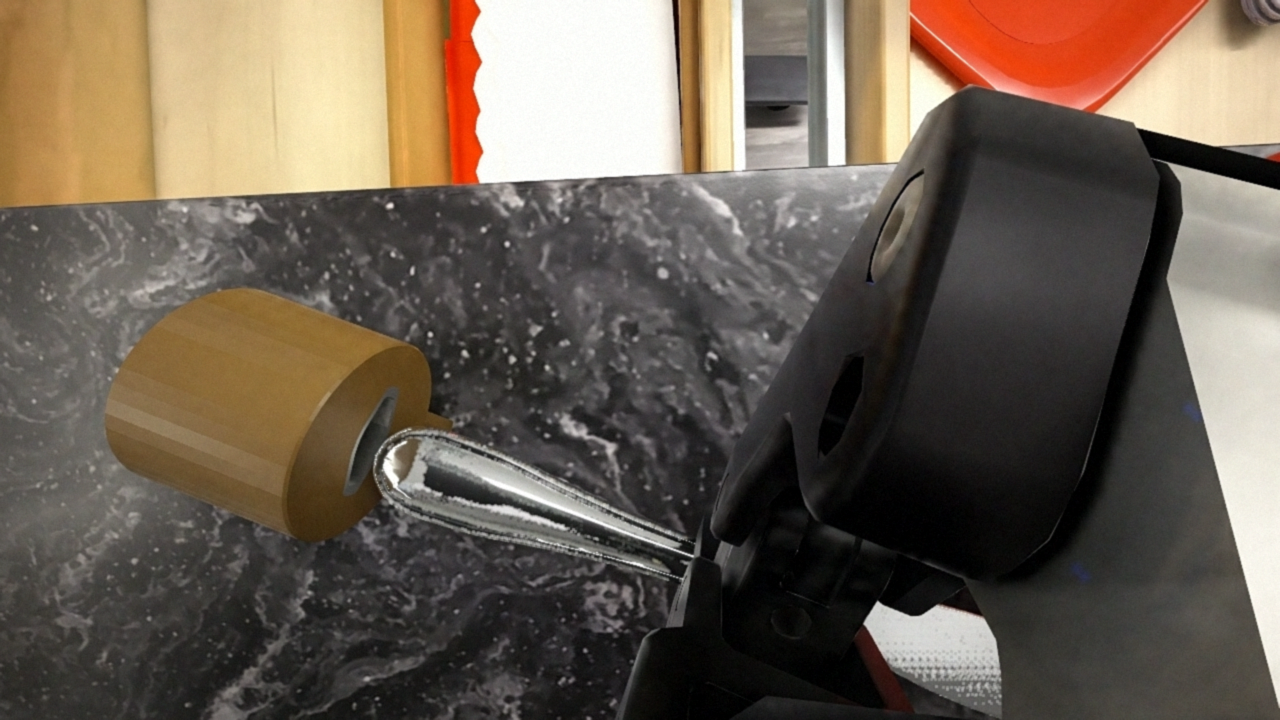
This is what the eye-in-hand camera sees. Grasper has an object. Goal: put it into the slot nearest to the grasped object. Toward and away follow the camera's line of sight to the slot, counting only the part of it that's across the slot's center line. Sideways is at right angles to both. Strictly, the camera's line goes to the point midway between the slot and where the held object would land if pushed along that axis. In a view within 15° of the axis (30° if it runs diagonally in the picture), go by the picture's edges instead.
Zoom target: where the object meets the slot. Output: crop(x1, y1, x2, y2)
crop(260, 170, 680, 590)
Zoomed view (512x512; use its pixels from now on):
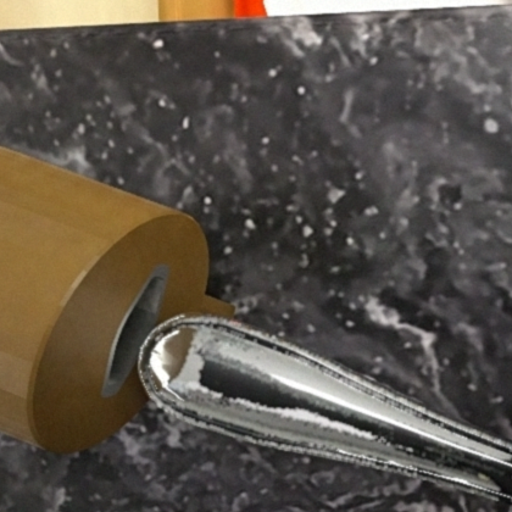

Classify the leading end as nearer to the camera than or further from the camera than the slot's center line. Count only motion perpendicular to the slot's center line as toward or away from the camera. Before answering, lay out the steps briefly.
Leading end at (143, 346), slot at (136, 329)
Gap along the axis ≈ 1.8 mm
Pushed straight in, it lands at (134, 343)
Its miss has a component of 4.9 px further from the camera
Scale that way ≈ 2.61 px/mm
Offset = 4.9 / 2.61 = 1.9 mm
Answer: further

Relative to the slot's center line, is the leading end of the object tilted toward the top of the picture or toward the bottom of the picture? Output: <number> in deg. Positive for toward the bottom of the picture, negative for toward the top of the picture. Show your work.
Leading end at (143, 346)
50 mm back along its center line: (394, 432)
If it were straight, that would be at (390, 441)
The difference has a component of 10.6 px toward the top of the picture
At about 5.73 px/mm, that's 10.6 / 5.73 = 1.8 mm
Its back end leans asin(1.8 / 50) = 2° that way, so its leading end points toward the bottom of the picture
Answer: +2

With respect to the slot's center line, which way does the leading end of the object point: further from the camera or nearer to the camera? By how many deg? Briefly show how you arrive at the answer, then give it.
If it were straight, the object would be seen about 64° from end-on
It's seen about 67° from end-on
Its back end leans 67 - 64 = 3° further from the camera, so its leading end points nearer to the camera
Answer: 3 degrees nearer

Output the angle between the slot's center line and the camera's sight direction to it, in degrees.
63
